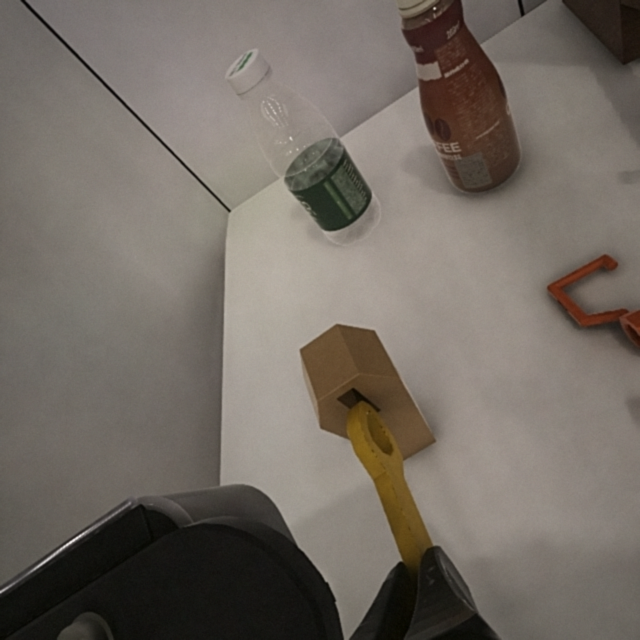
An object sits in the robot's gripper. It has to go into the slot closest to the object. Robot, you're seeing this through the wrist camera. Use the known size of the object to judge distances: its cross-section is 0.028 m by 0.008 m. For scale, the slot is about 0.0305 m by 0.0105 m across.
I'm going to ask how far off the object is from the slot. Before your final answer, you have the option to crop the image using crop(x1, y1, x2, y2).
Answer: crop(280, 350, 510, 580)
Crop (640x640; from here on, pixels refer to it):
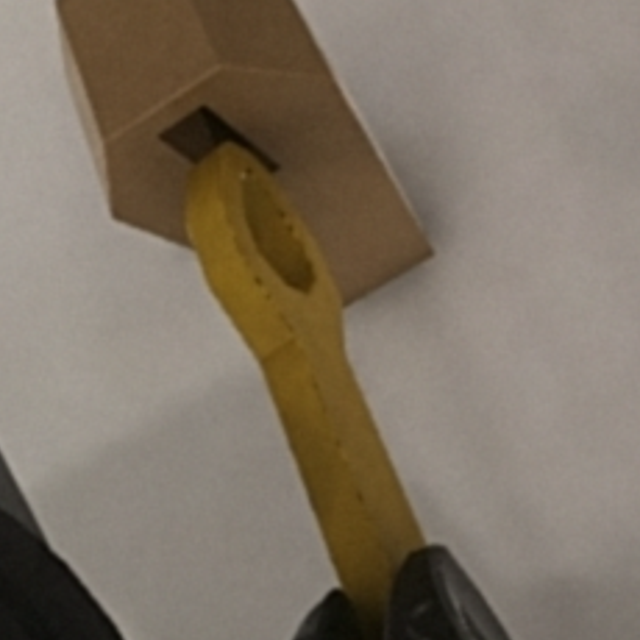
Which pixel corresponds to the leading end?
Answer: (222, 156)
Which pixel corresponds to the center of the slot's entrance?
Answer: (221, 152)
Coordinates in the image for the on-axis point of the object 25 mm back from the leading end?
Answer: (268, 273)
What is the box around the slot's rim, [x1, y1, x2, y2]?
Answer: [155, 104, 281, 195]
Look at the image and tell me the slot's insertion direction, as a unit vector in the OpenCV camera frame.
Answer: [-0.27, -0.66, 0.70]
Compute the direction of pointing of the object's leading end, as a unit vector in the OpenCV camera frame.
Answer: [-0.24, -0.64, 0.73]
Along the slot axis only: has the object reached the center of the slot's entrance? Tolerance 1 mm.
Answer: Yes
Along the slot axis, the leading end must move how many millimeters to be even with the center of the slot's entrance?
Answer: 0.8 mm
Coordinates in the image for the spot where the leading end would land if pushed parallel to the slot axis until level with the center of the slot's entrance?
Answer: (220, 153)
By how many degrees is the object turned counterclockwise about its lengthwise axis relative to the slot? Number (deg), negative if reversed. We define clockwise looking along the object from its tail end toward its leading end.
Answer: 9.6
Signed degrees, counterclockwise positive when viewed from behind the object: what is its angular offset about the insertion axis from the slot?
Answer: +9.6
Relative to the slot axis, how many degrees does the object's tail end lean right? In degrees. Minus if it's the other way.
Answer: -1.0
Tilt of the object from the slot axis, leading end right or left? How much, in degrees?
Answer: 1.0° right
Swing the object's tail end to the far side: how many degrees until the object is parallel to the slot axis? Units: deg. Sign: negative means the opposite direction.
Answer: 2.5
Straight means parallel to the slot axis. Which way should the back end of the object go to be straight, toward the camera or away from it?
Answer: Away from the camera, by 2.5°.
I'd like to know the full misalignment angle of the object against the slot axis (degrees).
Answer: 2.7
